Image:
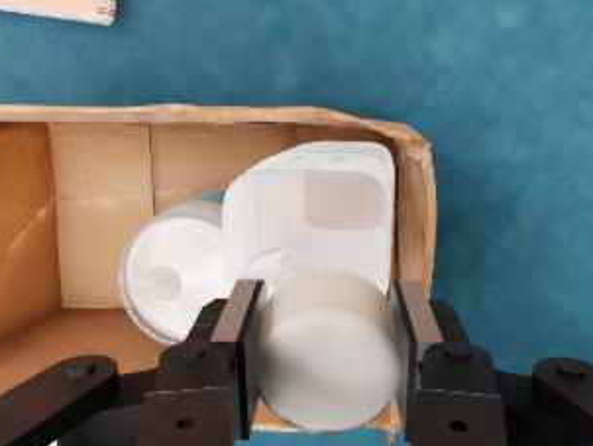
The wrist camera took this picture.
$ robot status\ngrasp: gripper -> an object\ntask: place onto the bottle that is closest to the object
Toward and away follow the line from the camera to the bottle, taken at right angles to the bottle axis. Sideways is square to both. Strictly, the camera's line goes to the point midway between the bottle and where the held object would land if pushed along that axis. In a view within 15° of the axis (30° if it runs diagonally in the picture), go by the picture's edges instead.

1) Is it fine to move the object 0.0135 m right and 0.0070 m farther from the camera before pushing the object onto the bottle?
Not yet. That move goes the wrong way. Tilt the object's back end 9 degrees left and 6 degrees closer to the camera, pivoting on its leading end. Shift the object 0.0135 m left and 0.0070 m farther from the camera. Then slide it straight on.
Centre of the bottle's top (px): [277, 312]
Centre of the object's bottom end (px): [328, 328]
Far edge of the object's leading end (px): [302, 380]
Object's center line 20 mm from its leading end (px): [327, 375]
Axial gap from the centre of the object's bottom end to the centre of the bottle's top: 0.0135 m
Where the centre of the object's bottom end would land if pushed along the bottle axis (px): [334, 310]
